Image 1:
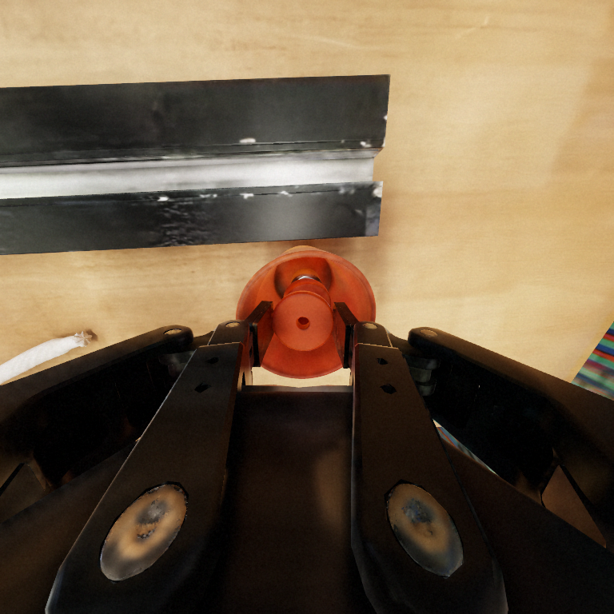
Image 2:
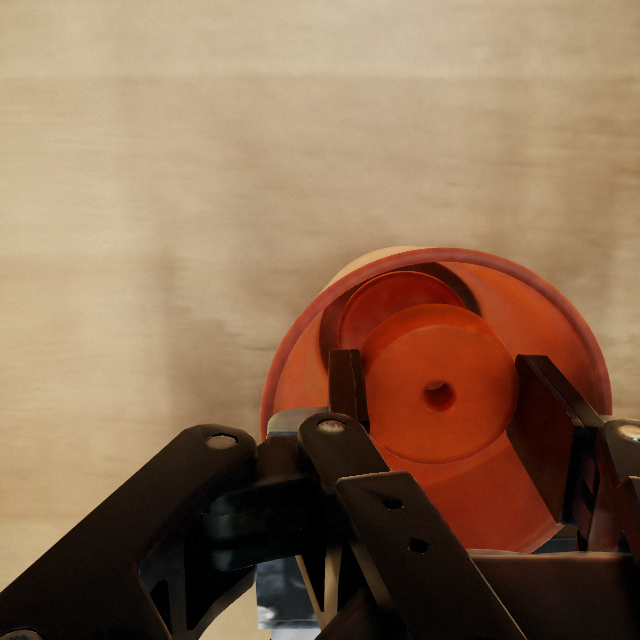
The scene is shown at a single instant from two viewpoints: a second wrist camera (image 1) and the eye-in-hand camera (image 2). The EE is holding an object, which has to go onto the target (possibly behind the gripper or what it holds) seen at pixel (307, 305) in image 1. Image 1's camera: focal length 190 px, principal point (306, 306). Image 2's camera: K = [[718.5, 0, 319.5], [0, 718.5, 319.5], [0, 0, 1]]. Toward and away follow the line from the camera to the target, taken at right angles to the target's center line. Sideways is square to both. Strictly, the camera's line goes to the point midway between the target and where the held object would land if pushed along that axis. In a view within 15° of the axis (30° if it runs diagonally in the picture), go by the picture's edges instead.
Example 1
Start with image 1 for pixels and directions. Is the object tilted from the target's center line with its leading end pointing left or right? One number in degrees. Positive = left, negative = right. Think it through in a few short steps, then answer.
Leading end at (303, 318)
10 mm back along its center line: (303, 324)
If it were straight, that would be at (304, 326)
The difference has a component of 0.6 px left
At about 1.69 px/mm, that's 0.6 / 1.69 = 0.4 mm
Its back end leans asin(0.4 / 10) = 2° that way, so its leading end points right
=> -2
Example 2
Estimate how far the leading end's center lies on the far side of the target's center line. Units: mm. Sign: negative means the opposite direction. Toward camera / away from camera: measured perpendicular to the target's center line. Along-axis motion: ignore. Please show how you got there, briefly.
Image 1: leading end at (303, 318), target at (307, 305)
Image 2: leading end at (431, 376), target at (405, 338)
Let g be the gap along the axis, d the offset away from image 1's camera, and s the offset to the right in image 1
s ≈ -3.6 mm
In image 1 it looks 8.2 mm out along the axis: 0.39 g + 0.92 d + 0.03 s = 8.2
In image 2 it looks 10.5 mm out along the axis: 0.28 g - 0.93 d - 0.26 s = 10.5
Solving: g = 26.6 mm, d = -2.3 mm
=> -2.3
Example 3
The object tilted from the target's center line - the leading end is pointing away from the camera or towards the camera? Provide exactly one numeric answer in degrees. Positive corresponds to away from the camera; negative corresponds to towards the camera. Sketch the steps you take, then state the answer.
Leading end at (303, 318)
10 mm back along its center line: (303, 324)
If it were straight, that would be at (304, 326)
The difference has a component of 1.9 px towards the camera
At about 1.49 px/mm, that's 1.9 / 1.49 = 1.3 mm
Its back end leans asin(1.3 / 10) = 7° that way, so its leading end points away from the camera
=> 7
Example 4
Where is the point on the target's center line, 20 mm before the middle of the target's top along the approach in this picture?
(309, 316)
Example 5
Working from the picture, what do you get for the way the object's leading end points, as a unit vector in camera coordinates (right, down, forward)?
[0.00, -0.28, 0.96]
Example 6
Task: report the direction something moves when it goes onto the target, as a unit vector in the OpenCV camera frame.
[-0.05, -0.39, 0.92]
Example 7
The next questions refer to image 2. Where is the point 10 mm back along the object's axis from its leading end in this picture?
(438, 395)
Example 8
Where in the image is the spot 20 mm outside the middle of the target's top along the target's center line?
(412, 359)
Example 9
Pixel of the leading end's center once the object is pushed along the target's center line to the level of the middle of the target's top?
(419, 345)
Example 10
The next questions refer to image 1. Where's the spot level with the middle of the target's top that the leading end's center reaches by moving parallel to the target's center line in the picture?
(302, 303)
